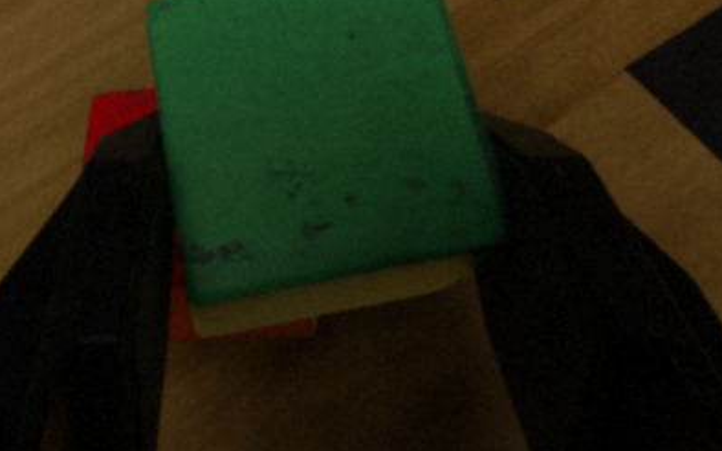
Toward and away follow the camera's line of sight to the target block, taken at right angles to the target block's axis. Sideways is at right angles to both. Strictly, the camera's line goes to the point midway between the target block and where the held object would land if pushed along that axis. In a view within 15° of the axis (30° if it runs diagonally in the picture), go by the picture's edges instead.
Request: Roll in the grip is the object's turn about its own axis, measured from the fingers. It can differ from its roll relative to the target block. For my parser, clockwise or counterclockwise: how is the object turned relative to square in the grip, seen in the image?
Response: counterclockwise
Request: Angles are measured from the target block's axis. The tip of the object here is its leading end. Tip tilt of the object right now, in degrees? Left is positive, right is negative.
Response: +7°
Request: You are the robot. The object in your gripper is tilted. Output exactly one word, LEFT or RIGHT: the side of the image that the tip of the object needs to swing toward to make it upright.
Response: RIGHT
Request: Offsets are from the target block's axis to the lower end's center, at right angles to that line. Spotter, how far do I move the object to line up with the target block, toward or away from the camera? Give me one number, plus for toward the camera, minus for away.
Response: -16.5 mm
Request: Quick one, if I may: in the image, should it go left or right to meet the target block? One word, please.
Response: left
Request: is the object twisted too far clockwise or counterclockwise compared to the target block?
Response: counterclockwise
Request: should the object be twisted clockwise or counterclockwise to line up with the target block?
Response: clockwise
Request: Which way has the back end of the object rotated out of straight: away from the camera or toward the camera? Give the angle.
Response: Toward the camera, 12°
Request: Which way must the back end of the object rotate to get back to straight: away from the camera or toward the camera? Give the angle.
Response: Away from the camera, 12°
